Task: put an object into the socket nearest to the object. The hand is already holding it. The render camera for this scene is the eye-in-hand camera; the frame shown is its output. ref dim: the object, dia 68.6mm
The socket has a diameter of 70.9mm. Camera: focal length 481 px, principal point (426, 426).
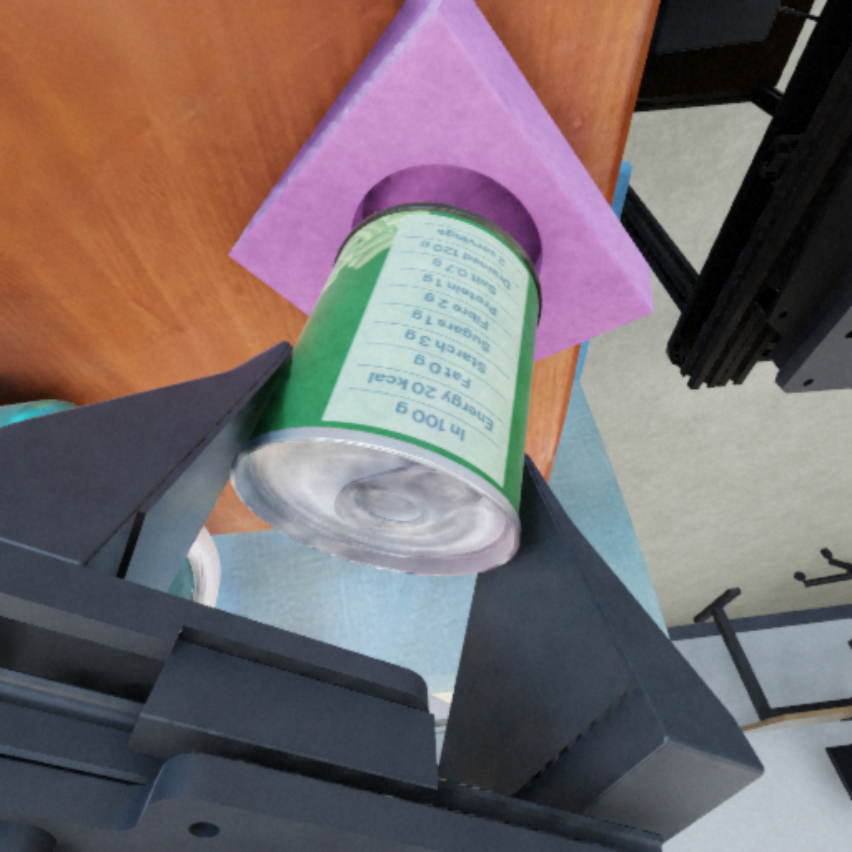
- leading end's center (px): (435, 301)
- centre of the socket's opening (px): (444, 260)
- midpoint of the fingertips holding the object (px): (407, 421)
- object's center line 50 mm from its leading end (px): (401, 422)
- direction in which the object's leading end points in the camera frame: [0.20, -0.80, 0.56]
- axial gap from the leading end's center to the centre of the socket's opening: 28 mm
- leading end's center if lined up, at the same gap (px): (430, 312)
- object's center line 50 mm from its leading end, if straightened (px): (402, 426)
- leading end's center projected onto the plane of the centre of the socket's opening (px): (449, 248)

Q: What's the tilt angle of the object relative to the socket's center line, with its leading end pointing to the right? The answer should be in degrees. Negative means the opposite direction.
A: 1

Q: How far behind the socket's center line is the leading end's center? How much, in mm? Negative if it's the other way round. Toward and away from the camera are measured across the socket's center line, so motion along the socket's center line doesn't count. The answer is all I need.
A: -6

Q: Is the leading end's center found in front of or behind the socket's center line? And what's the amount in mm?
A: in front, 6 mm

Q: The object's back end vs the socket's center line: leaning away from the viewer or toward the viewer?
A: toward
